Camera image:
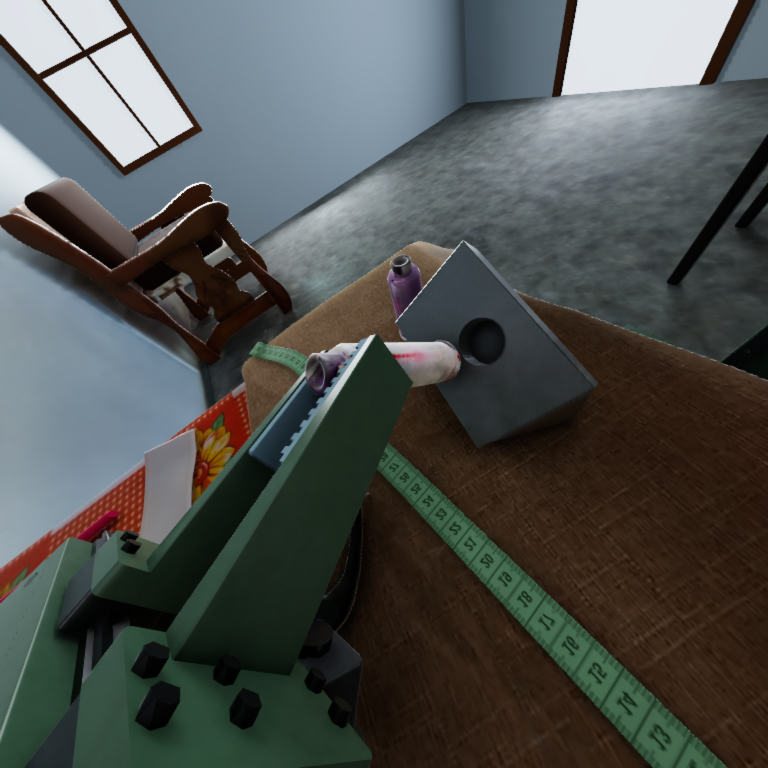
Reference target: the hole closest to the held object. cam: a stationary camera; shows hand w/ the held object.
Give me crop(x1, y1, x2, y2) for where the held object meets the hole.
crop(300, 200, 570, 470)
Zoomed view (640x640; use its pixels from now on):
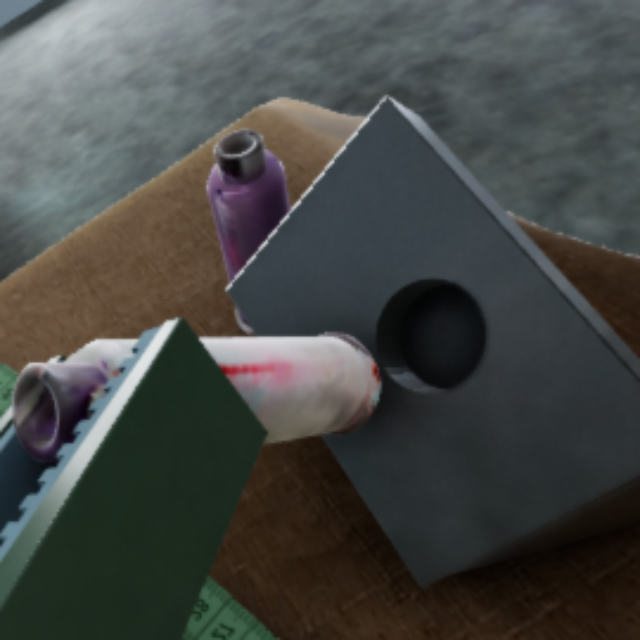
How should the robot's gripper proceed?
Shift the held object 10.0 mm toward the top of the picture and 17.4 mm nearer to the camera. Then guide it straight in.
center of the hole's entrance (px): (427, 336)
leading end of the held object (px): (335, 384)
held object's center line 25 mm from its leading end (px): (273, 387)
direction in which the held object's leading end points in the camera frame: [0.68, -0.09, 0.73]
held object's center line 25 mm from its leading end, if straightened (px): (272, 389)
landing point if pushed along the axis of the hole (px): (358, 381)
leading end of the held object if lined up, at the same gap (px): (406, 336)
